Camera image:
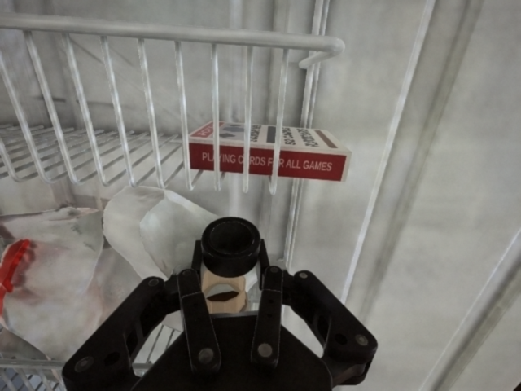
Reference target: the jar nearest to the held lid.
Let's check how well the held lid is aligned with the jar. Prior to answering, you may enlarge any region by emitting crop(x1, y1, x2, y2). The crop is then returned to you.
crop(160, 210, 280, 330)
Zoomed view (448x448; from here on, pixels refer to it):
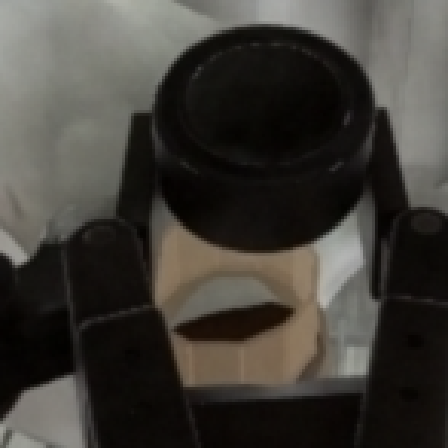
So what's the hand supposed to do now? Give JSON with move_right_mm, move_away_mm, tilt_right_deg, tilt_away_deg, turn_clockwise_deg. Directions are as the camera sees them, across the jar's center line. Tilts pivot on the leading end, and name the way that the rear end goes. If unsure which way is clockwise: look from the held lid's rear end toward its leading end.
{"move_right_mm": -7.3, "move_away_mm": -14.3, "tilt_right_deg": 0, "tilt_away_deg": 12, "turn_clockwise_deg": 0}
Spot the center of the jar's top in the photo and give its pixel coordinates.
(228, 272)
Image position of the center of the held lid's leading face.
(264, 163)
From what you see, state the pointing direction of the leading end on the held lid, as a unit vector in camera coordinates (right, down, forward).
[-0.09, 0.80, 0.59]
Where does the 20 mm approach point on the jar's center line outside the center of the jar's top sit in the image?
(227, 193)
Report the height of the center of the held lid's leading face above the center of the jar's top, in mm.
15.8 mm
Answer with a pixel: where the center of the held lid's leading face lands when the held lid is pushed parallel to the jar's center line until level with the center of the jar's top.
(263, 221)
